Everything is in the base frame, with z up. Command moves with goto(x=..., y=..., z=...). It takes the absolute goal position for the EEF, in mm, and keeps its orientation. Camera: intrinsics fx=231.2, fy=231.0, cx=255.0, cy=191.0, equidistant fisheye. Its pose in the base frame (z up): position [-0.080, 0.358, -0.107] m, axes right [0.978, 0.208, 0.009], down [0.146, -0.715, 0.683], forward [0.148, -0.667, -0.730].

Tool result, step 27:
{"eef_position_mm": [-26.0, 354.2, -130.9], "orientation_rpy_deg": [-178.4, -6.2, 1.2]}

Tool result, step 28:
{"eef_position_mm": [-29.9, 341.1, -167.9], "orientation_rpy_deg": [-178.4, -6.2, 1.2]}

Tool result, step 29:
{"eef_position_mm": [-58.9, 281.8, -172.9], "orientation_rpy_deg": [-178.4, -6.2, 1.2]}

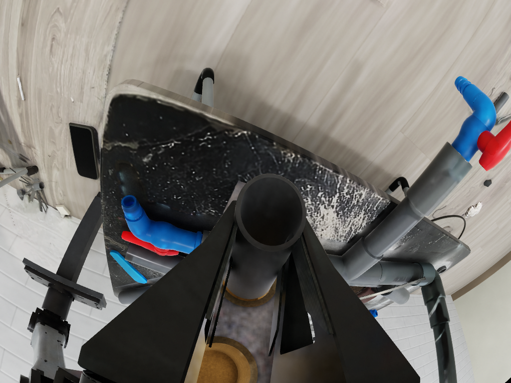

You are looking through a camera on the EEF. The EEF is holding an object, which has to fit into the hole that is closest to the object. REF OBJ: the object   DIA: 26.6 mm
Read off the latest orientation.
[-178.4, -6.2, 1.2]
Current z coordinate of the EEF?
-172.9 mm
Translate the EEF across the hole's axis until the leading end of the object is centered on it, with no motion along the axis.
goto(x=-58.6, y=281.8, z=-174.7)
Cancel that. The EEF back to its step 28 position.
goto(x=-29.9, y=341.1, z=-167.9)
